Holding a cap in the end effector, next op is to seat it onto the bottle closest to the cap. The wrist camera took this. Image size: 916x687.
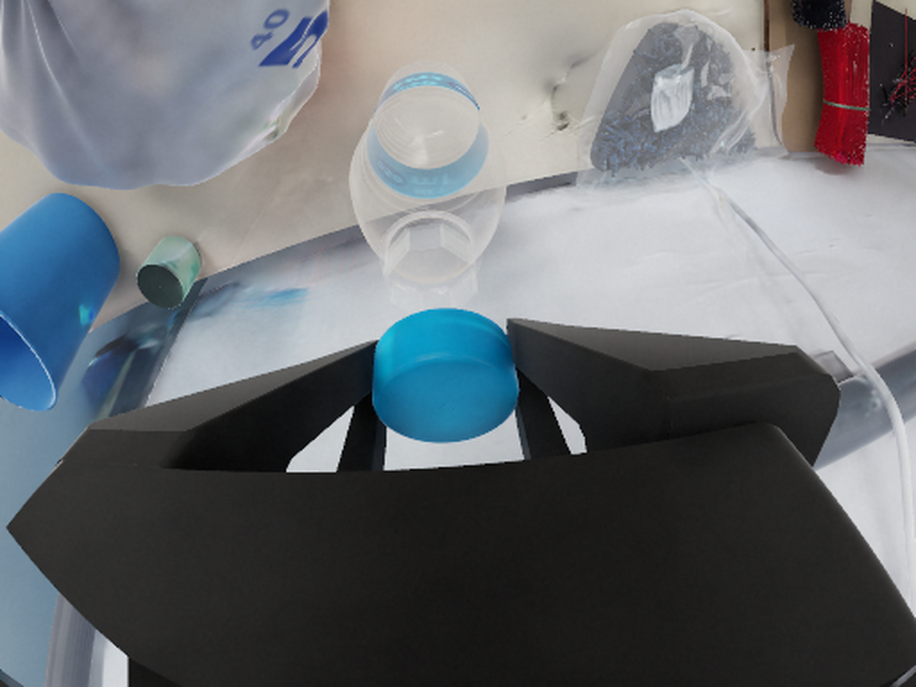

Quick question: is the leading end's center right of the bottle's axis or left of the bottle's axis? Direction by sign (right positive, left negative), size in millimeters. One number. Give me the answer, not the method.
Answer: 2.1

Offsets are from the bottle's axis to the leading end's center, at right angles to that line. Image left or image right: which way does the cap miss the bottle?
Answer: Image right

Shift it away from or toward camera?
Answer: Toward

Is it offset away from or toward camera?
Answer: Away
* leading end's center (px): [443, 359]
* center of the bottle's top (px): [431, 283]
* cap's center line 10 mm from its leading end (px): [445, 392]
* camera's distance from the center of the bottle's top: 11.9 cm
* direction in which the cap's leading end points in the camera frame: [-0.07, -0.71, 0.71]
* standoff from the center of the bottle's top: 26.2 mm
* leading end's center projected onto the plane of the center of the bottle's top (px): [439, 290]
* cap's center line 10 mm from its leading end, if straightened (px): [445, 392]
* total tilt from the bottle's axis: 1 degree
